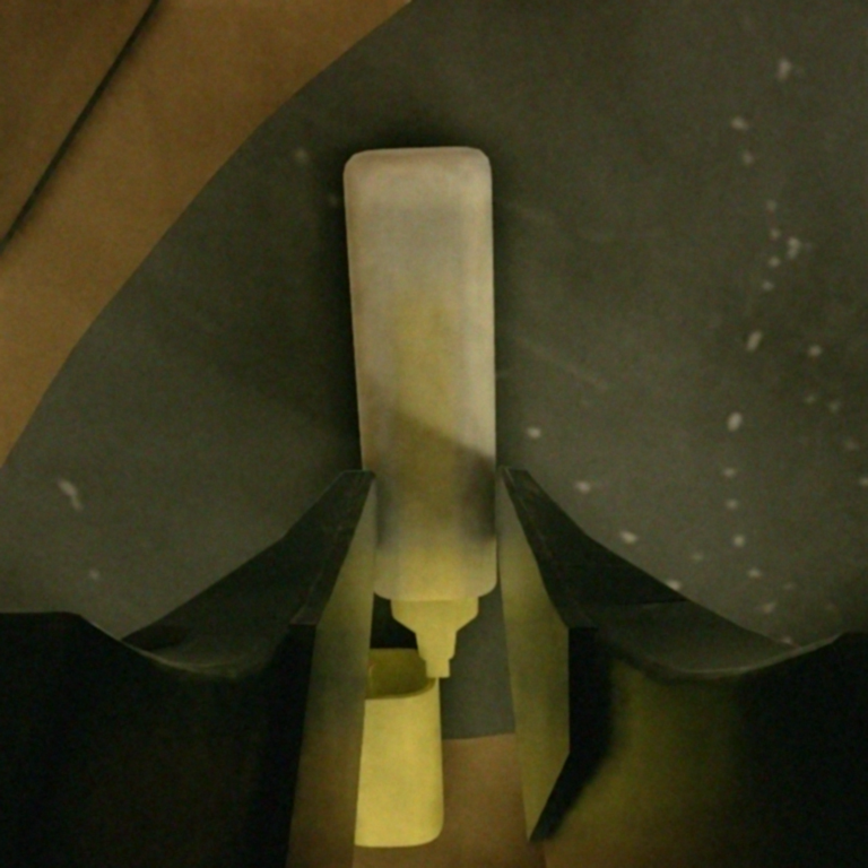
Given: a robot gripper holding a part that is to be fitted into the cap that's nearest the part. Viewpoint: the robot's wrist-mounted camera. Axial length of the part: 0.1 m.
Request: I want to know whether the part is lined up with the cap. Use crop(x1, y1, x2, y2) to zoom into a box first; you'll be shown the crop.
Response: crop(220, 470, 560, 810)
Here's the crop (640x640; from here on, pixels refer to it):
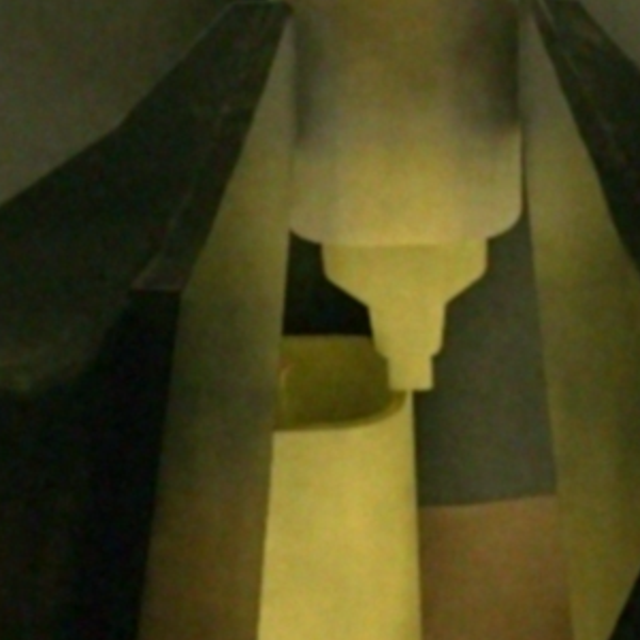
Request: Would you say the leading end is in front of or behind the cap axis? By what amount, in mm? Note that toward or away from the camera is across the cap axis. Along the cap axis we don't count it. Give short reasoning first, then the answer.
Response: Leading end at [410, 386], cap at [300, 381]
Gap along the axis ≈ 1.3 mm
Pushed straight in, it lands at [410, 395]
Its miss has a component of 23.3 px toward the viewer
Scale that way ≈ 6.2 px/mm
Offset = 23.3 / 6.2 = 3.8 mm
Answer: in front, 3.8 mm
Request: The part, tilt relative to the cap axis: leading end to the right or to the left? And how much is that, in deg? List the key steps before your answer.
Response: Leading end at [410, 386]
30 mm back along its center line: [400, 140]
If it were straight, that would be at [398, 143]
The difference has a component of 2.6 px to the right
At about 10.15 px/mm, that's 2.6 / 10.15 = 0.3 mm
Its rear end leans asin(0.3 / 30) = 1° that way, so its leading end points to the left
Answer: left, 1 degree
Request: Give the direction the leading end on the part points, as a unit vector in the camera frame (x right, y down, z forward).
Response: [0.03, 0.92, 0.39]
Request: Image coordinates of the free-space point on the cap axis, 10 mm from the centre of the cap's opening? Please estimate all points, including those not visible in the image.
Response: [294, 305]
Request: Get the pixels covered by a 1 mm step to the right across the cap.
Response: 9.3
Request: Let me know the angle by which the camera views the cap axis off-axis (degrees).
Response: 51 degrees
